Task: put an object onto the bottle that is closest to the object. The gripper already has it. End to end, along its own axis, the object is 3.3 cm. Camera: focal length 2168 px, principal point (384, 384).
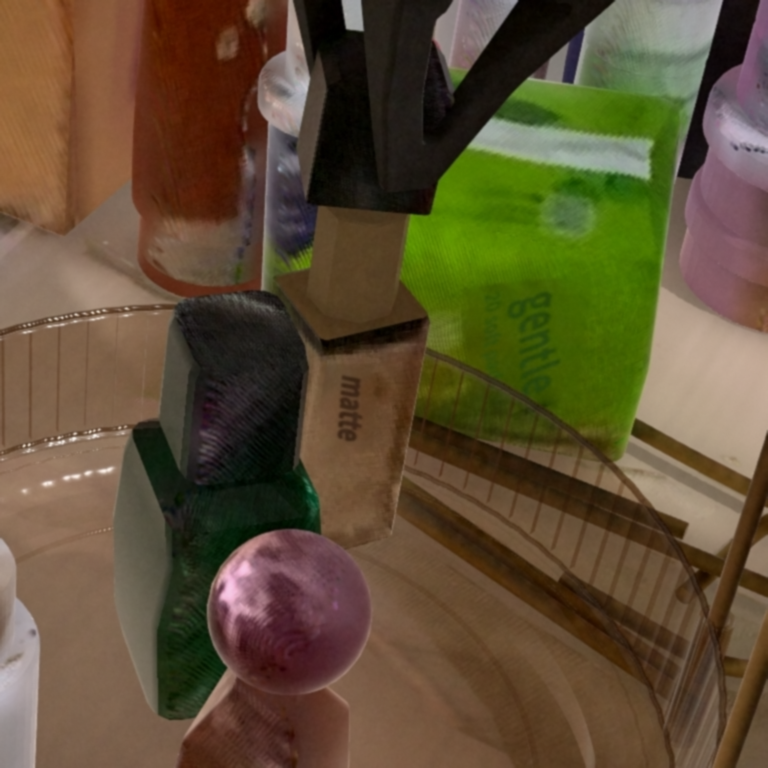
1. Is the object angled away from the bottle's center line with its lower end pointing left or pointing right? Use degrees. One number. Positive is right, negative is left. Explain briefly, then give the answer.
Lower end at (362, 179)
10 mm back along its center line: (370, 144)
If it were straight, that would be at (367, 145)
The difference has a component of 2.5 px right
At about 4.12 px/mm, that's 2.5 / 4.12 = 0.6 mm
Its rear end leans asin(0.6 / 10) = 3° that way, so its lower end points left
Final answer: -3

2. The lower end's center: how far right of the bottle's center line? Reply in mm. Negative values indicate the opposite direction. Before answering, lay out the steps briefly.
Lower end at (362, 179), bottle at (366, 199)
Gap along the axis ≈ 5.3 mm
Pushed straight on, it lands at (360, 196)
Its miss has a component of 6.4 px left
Scale that way ≈ 4.05 px/mm
Offset = 6.4 / 4.05 = 1.6 mm
Final answer: -1.6

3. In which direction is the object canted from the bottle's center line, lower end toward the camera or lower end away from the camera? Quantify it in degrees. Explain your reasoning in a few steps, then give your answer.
If it were straight, the object would be seen about 56° from end-on
It's seen about 59° from end-on
Its rear end leans 59 - 56 = 3° away from the camera, so its lower end points toward the camera
Final answer: toward, 3°

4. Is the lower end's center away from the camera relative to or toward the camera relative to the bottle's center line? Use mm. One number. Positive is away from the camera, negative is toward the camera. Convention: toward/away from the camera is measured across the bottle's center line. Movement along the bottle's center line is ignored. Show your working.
Lower end at (362, 179), bottle at (366, 199)
Gap along the axis ≈ 5.3 mm
Pushed straight on, it lands at (360, 196)
Its miss has a component of 2.0 px away from the camera
Scale that way ≈ 2.3 px/mm
Offset = 2.0 / 2.3 = 0.9 mm
Final answer: 0.9

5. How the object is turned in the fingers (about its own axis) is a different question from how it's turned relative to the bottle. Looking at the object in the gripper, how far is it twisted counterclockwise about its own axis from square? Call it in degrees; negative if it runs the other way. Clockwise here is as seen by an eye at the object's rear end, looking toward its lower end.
-23

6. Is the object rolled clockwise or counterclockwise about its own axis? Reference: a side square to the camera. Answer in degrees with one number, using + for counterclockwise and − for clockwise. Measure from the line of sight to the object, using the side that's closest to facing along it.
13
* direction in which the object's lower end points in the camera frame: [-0.19, 0.78, 0.59]
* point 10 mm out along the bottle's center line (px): (371, 166)
